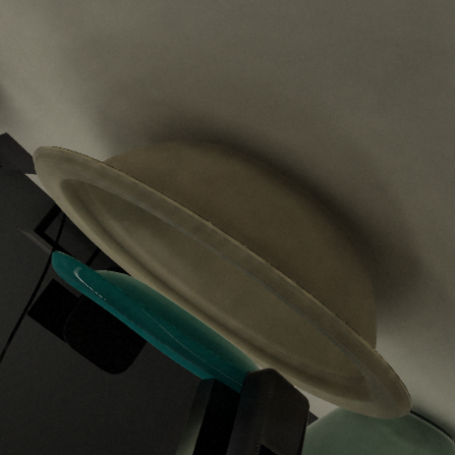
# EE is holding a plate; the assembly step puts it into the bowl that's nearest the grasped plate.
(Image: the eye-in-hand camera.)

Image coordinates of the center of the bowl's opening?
(201, 302)
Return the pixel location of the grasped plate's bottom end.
(190, 323)
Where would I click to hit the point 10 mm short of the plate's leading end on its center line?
(173, 346)
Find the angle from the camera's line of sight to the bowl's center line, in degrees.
82
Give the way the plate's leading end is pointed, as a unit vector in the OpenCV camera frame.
[0.58, -0.77, 0.27]
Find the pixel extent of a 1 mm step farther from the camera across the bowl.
0.4
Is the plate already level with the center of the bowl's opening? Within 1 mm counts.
no
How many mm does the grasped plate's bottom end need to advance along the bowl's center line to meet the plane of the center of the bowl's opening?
9 mm
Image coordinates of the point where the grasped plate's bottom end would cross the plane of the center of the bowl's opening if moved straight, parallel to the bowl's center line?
(206, 301)
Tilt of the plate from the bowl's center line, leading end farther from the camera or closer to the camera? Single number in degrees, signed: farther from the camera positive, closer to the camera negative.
0
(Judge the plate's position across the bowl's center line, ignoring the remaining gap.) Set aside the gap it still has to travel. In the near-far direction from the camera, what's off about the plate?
It's too near the camera.
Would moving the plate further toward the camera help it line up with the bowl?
No
